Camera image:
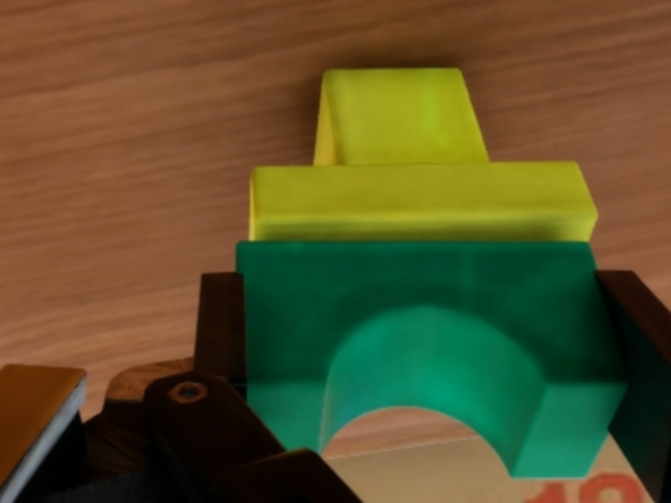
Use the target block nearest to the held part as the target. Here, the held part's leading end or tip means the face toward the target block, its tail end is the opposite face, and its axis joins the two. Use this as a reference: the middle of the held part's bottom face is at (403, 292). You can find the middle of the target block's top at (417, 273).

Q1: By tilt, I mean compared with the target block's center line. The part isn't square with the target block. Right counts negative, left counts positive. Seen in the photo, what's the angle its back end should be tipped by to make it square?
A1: -2°
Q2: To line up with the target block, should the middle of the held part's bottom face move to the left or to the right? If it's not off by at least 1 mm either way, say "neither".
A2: Right
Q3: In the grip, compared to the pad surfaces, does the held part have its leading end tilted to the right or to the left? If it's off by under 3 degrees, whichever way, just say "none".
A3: none
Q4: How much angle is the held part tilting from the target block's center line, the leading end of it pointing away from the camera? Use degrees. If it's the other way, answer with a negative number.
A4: 0
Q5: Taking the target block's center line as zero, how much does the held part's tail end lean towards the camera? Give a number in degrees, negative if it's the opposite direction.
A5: 0
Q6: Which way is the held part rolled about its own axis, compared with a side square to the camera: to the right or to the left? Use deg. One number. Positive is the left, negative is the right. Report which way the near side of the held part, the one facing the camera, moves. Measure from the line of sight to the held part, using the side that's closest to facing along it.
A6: -13
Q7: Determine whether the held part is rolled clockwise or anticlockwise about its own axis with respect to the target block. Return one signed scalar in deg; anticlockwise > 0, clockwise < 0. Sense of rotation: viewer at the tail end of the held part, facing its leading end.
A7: 0
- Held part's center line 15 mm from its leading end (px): (413, 360)
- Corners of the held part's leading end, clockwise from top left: (235, 237), (590, 238), (550, 340), (235, 341)
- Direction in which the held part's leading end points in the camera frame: [-0.02, -0.73, 0.69]
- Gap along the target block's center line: 3.6 mm
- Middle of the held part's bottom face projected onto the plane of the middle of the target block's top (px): (400, 277)
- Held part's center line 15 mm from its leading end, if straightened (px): (416, 360)
